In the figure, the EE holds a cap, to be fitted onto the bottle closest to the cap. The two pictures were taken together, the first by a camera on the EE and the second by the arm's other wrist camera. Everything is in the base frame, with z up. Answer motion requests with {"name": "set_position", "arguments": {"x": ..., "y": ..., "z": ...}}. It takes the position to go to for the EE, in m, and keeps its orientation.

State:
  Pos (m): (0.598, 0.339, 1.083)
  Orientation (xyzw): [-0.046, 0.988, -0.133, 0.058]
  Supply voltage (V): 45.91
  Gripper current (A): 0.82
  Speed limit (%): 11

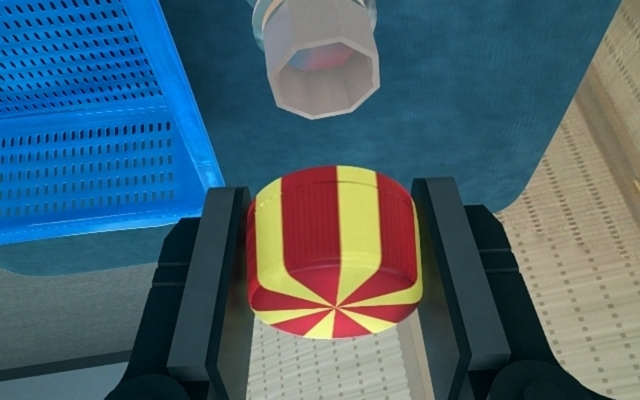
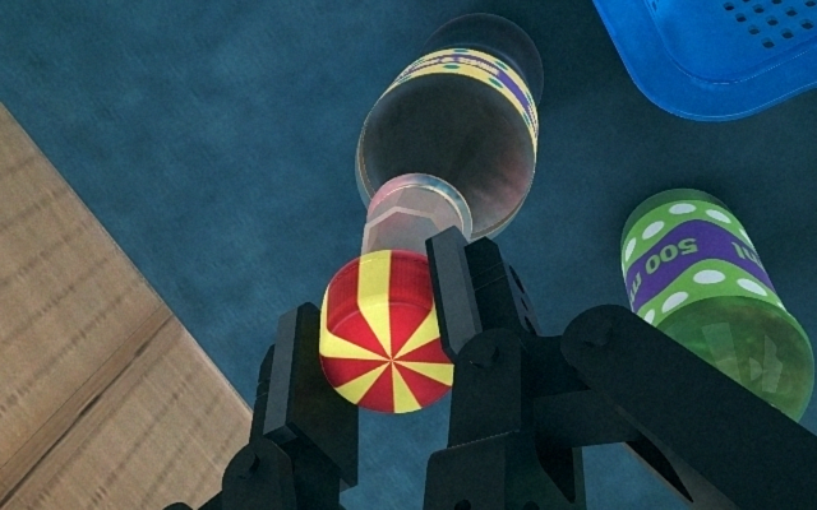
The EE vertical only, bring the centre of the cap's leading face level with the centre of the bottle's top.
{"name": "set_position", "arguments": {"x": 0.598, "y": 0.339, "z": 1.048}}

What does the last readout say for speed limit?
11%
